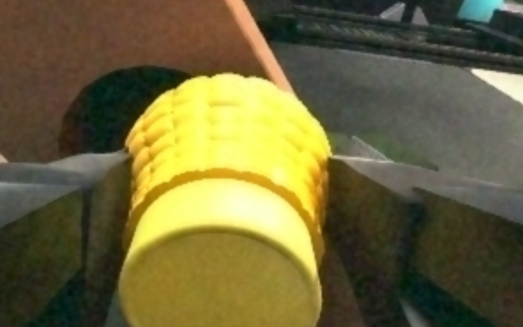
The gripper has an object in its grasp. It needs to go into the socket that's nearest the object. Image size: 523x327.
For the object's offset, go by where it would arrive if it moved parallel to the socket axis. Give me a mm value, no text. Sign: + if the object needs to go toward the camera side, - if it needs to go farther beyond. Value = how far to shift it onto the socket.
-5.2
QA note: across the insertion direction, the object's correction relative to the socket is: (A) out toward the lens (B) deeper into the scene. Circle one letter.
B
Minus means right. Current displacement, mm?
-15.1 mm
